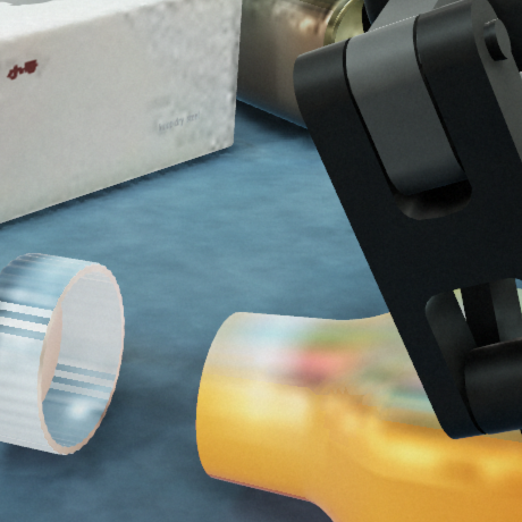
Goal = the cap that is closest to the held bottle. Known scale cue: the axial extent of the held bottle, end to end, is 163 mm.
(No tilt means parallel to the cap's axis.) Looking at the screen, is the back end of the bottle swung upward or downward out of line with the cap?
upward
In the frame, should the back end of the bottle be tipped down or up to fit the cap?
down
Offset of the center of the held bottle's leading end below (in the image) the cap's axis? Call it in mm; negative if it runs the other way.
2
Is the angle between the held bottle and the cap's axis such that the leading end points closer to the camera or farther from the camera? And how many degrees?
farther, 1.5°
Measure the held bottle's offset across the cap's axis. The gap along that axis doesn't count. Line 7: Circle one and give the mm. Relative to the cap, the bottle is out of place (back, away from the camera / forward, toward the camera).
Forward, toward the camera, 3 mm
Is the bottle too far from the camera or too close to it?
Too close to the camera, by 3 mm.
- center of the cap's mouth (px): (83,359)
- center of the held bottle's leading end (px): (229,395)
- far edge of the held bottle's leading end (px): (257,400)
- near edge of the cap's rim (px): (44,351)
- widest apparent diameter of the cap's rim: 179 px
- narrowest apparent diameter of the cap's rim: 75 px
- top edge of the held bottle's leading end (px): (242,312)
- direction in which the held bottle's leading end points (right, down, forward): [-0.89, -0.12, 0.43]
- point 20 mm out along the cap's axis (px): (171,376)
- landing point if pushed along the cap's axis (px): (75,365)
